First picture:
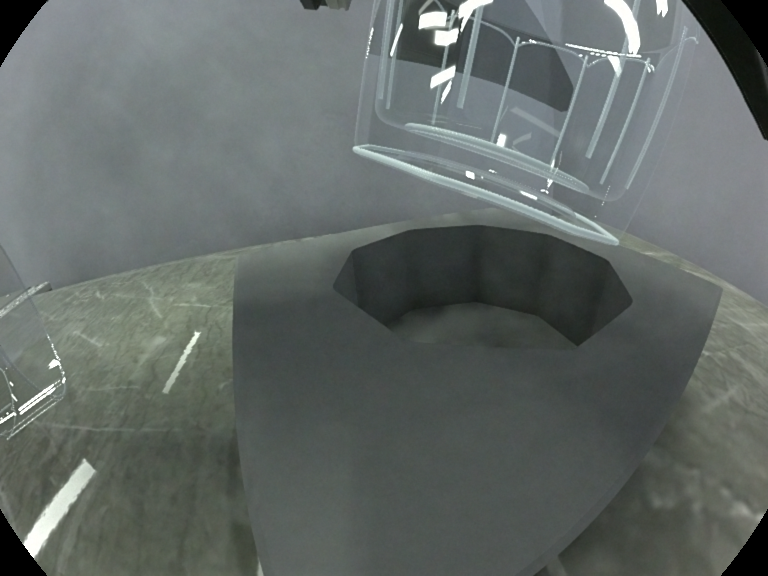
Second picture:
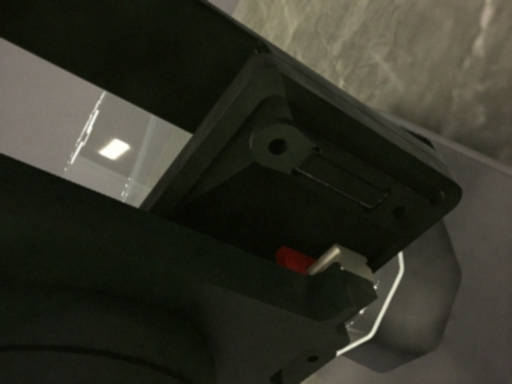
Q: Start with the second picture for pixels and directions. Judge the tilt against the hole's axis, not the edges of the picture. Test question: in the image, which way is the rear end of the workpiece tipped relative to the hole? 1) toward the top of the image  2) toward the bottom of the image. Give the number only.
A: 1
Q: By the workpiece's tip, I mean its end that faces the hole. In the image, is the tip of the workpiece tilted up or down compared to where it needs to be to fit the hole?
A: down
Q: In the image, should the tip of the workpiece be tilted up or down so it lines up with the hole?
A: up
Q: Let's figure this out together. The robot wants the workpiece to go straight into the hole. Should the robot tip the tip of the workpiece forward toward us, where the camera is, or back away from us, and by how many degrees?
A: Back away from us, 7 degrees.
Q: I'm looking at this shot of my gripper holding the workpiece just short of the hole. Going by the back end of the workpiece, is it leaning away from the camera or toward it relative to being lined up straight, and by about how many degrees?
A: Away from the camera, 7°
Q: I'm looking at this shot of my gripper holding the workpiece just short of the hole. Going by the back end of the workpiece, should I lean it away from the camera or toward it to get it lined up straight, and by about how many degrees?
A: Toward the camera, 7°
